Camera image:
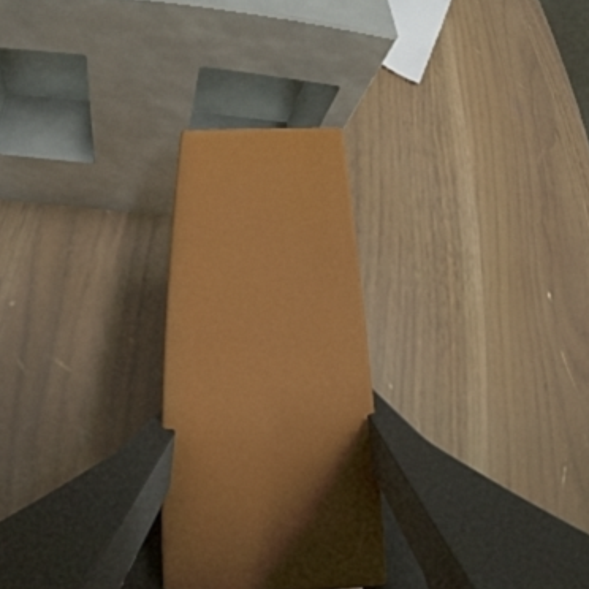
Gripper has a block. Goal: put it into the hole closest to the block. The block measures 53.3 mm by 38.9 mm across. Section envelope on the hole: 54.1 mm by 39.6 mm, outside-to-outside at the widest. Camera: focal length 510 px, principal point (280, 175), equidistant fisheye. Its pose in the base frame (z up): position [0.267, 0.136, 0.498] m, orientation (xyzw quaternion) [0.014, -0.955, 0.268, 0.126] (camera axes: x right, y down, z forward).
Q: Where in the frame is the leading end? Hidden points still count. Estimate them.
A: (263, 186)

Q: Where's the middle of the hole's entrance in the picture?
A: (252, 133)

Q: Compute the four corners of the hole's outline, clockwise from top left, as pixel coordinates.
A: (199, 66), (341, 86), (290, 182), (181, 171)

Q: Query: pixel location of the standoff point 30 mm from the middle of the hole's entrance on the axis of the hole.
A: (253, 219)

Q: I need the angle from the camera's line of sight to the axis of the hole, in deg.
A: 54°

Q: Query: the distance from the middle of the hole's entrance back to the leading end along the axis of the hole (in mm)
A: 22 mm

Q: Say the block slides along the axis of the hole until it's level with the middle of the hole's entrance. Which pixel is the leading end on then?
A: (261, 123)

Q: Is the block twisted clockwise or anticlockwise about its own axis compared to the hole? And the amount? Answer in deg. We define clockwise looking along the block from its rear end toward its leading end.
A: Anticlockwise, 14°

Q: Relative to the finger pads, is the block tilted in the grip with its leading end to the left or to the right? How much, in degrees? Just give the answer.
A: Left, 2°

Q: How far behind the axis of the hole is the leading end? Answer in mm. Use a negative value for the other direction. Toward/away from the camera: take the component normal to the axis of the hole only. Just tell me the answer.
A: -5

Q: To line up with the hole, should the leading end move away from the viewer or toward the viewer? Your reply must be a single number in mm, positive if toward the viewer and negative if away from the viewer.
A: -5

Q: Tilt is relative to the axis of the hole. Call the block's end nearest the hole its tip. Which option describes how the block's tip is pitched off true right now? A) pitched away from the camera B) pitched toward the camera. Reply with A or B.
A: A

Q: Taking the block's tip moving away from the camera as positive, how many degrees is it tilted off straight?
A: 3°

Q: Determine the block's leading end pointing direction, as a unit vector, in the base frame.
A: [-0.01, -1.00, -0.05]

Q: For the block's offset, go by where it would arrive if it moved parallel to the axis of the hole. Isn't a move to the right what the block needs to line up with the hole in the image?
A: No

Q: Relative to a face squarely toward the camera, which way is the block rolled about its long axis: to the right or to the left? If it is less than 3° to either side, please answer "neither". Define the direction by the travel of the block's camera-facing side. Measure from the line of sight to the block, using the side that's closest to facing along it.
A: neither

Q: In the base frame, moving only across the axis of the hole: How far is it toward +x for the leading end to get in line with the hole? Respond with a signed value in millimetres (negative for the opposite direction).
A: 2

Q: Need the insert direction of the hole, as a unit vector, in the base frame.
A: [0.00, -1.00, 0.00]

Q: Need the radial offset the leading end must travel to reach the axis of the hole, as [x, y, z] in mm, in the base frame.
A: [1.8, 0.0, -5.7]
